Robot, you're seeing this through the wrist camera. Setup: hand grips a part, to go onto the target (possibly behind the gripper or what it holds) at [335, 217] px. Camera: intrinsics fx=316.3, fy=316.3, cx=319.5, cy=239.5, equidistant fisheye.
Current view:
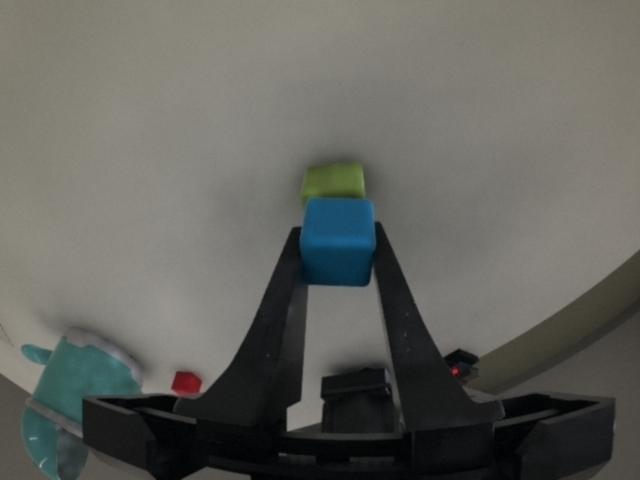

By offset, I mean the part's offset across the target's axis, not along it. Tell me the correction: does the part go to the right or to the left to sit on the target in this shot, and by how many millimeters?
To the left, 2 millimeters
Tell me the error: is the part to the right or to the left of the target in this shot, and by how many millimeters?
To the right, 2 millimeters
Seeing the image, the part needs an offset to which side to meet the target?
The left
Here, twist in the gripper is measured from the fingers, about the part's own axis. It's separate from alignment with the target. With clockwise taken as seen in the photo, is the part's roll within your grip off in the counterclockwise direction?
No
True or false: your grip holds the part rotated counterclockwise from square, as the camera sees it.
False
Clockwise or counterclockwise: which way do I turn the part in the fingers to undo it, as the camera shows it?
counterclockwise
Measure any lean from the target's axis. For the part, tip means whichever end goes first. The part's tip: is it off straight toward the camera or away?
Toward, by 4°.
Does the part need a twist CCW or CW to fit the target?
It needs an 8° twist CCW.
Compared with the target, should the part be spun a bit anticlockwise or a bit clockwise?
anticlockwise
